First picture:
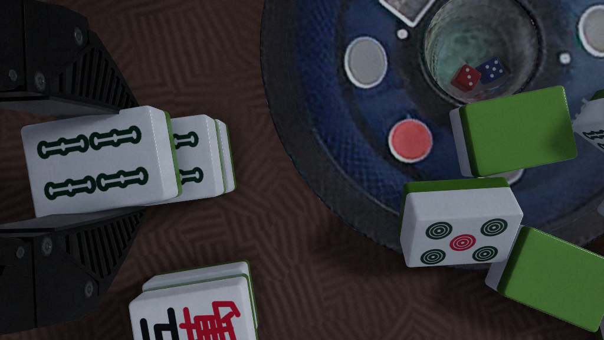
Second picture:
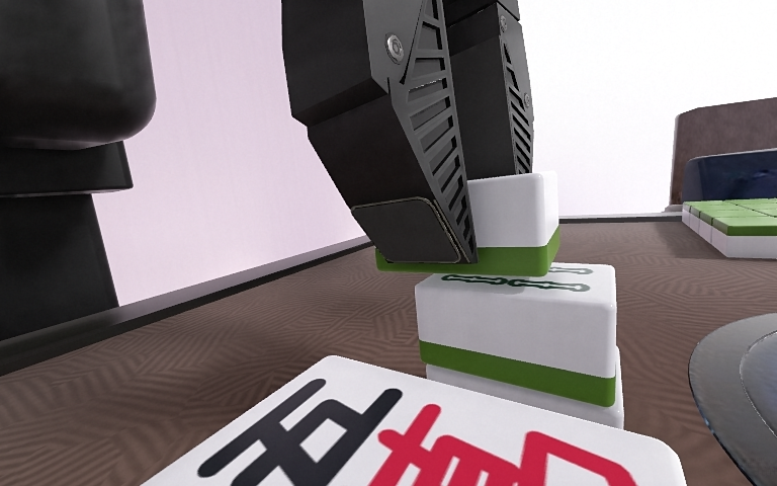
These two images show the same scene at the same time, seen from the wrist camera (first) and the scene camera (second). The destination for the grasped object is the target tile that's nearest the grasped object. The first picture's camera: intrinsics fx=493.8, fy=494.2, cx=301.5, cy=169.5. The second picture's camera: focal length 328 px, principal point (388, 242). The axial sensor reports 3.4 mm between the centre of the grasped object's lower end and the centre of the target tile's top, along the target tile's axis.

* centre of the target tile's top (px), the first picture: (155, 162)
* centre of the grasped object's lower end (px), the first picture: (118, 162)
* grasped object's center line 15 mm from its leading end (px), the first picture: (103, 163)
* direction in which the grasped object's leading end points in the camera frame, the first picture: [0.01, -0.02, 1.00]
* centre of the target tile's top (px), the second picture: (513, 274)
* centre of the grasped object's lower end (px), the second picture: (468, 259)
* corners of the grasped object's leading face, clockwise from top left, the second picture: (374, 272), (423, 248), (560, 247), (547, 279)
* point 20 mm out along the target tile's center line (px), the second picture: (511, 206)
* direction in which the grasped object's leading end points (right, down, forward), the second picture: [0.12, 0.98, 0.16]
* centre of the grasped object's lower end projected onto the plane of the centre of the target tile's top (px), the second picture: (469, 270)
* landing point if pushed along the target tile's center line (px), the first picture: (121, 163)
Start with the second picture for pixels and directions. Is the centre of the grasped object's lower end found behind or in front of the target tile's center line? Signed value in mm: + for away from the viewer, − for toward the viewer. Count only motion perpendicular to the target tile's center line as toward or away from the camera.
5.8
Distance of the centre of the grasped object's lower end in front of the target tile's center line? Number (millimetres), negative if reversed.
-5.8
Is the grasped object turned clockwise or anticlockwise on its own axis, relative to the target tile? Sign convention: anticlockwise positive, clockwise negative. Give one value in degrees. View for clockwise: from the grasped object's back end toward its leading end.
2
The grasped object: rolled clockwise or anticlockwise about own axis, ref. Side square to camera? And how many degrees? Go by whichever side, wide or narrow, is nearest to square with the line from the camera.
19° clockwise
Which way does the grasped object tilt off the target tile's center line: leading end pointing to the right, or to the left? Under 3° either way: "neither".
neither
